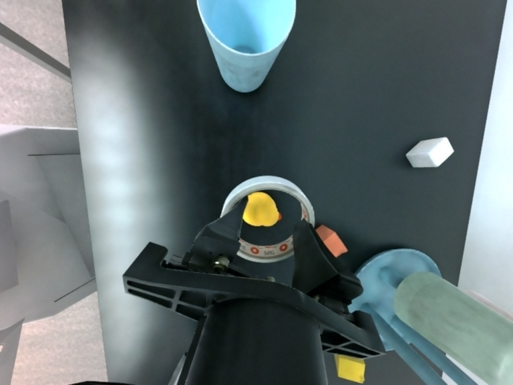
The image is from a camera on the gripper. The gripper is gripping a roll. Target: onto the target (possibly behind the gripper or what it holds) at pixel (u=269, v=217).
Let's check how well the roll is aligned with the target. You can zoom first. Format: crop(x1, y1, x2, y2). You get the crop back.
crop(180, 140, 320, 280)
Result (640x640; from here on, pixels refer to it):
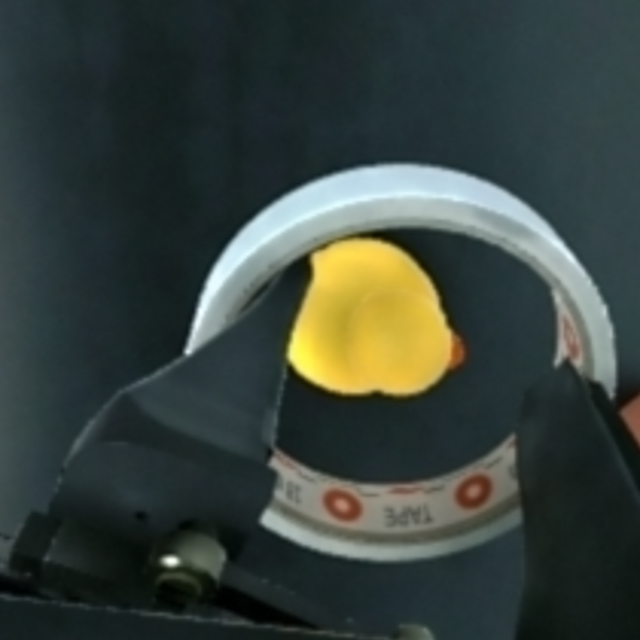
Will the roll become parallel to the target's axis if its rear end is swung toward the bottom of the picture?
no
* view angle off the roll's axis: 33°
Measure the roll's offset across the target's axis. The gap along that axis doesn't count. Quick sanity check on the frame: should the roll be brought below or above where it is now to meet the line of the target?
Below
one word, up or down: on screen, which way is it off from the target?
up
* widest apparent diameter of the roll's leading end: 392 px
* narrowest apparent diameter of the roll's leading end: 336 px
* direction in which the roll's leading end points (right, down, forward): [-0.04, -0.40, 0.92]
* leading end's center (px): (393, 352)
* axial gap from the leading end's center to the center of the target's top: 17.2 mm
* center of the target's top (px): (409, 353)
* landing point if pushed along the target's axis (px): (380, 333)
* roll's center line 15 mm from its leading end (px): (400, 391)
